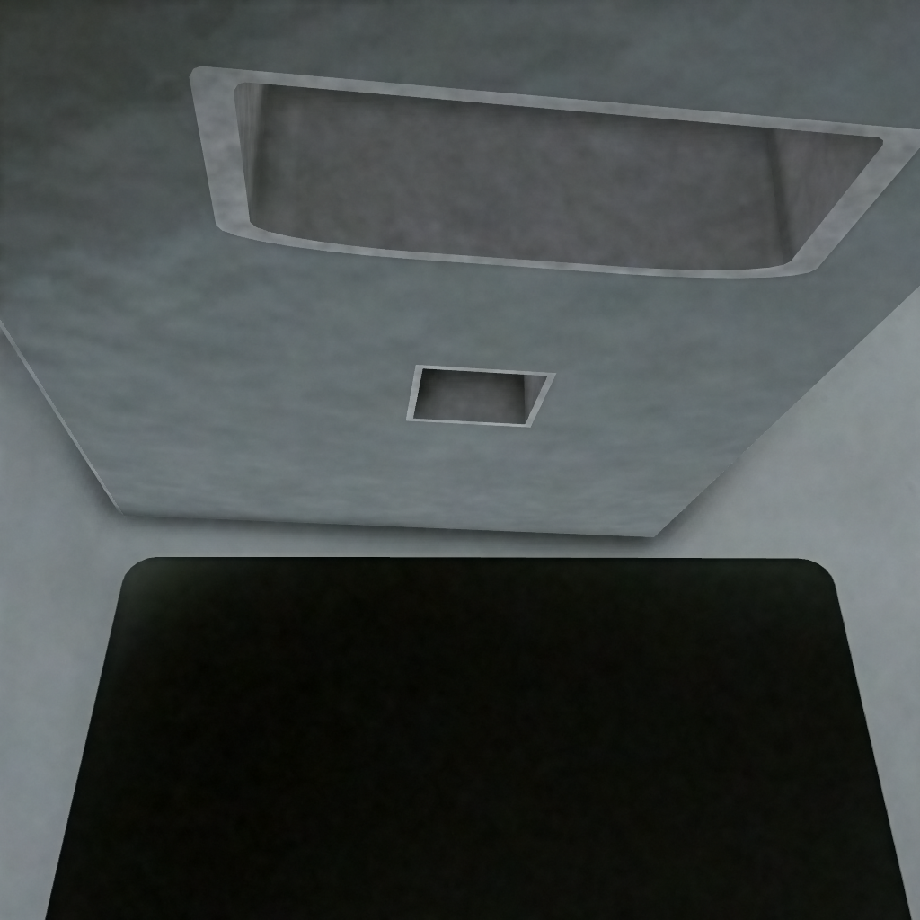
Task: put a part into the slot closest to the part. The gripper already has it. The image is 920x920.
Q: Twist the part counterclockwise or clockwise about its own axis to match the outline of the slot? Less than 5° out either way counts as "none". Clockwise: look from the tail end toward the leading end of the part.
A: Clockwise
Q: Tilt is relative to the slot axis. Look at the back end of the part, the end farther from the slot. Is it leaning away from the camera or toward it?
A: Toward it
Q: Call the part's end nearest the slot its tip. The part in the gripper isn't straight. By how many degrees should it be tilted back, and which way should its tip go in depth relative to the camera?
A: 13°, tip toward the camera
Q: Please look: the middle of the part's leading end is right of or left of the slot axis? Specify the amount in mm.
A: 4.8 mm left
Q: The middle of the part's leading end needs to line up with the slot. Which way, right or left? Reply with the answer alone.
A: Right
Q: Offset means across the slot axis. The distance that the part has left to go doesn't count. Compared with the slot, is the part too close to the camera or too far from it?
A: Too far
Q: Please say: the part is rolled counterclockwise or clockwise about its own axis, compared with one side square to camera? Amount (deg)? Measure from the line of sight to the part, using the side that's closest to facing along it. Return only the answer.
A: 1° counterclockwise
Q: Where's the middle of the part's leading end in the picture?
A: (476, 611)
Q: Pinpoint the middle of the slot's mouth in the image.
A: (544, 193)
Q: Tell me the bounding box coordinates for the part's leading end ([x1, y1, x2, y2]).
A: [124, 551, 832, 661]
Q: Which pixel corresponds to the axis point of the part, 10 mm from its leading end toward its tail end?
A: (475, 776)
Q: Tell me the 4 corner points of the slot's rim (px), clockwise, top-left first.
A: (231, 80), (888, 138), (777, 277), (252, 240)
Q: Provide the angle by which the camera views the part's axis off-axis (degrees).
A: 64
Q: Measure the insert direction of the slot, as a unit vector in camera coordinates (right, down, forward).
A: [0.01, -0.93, 0.36]
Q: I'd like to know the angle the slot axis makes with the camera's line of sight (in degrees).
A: 54
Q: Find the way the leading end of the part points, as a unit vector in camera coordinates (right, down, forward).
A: [0.01, -0.83, 0.56]
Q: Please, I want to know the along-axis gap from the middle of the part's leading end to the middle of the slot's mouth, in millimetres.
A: 28.4
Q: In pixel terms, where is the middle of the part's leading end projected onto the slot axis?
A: (556, 602)
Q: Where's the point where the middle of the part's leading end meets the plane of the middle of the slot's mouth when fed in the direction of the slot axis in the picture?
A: (476, 215)
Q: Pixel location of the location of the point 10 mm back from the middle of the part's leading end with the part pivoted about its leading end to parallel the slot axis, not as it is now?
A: (476, 784)
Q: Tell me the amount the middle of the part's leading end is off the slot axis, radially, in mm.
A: 5.3
